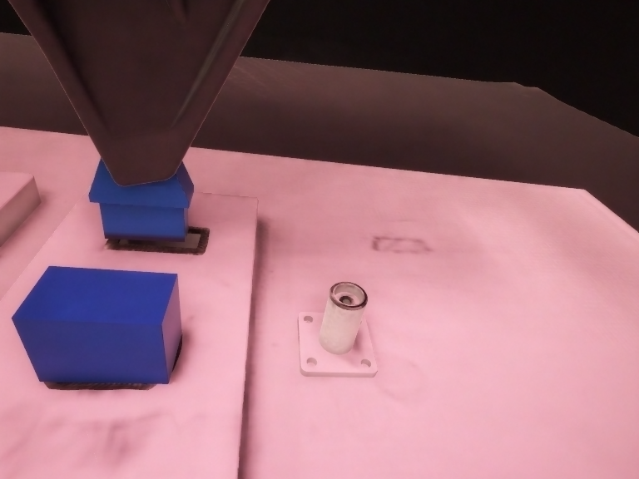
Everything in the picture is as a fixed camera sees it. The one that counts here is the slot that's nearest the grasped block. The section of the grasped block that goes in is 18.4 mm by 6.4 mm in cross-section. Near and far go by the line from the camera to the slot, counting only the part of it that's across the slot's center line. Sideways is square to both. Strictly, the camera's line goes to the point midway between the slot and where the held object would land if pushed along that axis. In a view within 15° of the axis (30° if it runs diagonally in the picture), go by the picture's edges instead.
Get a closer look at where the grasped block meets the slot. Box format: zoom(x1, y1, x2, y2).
zoom(40, 100, 240, 300)
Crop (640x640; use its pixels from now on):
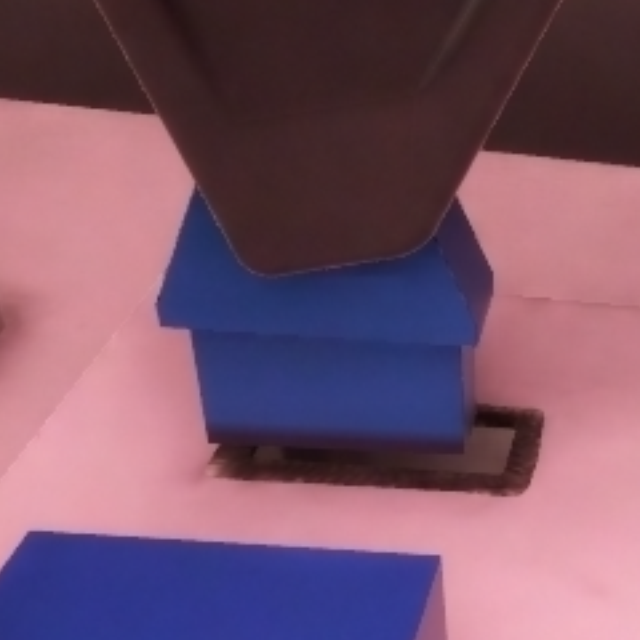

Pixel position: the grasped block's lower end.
(348, 427)

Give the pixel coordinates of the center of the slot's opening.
(388, 439)

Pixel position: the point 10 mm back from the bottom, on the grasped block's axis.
(337, 313)

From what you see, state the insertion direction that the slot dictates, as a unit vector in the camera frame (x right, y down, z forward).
[-0.16, 0.80, 0.58]

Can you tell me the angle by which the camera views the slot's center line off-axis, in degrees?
53°

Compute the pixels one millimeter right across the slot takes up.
13.3

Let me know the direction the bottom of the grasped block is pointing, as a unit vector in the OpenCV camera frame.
[-0.15, 0.85, 0.51]

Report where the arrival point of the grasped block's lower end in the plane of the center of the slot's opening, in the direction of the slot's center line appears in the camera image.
(351, 452)

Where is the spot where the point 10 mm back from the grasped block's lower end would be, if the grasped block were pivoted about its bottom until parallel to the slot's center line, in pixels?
(334, 318)

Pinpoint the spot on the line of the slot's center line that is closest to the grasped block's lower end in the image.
(385, 415)

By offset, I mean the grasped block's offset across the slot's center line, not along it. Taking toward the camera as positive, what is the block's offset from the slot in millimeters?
1.3 mm

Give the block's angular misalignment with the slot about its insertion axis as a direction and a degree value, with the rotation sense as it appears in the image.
anticlockwise 3 deg

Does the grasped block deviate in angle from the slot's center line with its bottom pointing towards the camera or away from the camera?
towards

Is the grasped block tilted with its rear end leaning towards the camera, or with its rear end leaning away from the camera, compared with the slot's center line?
away
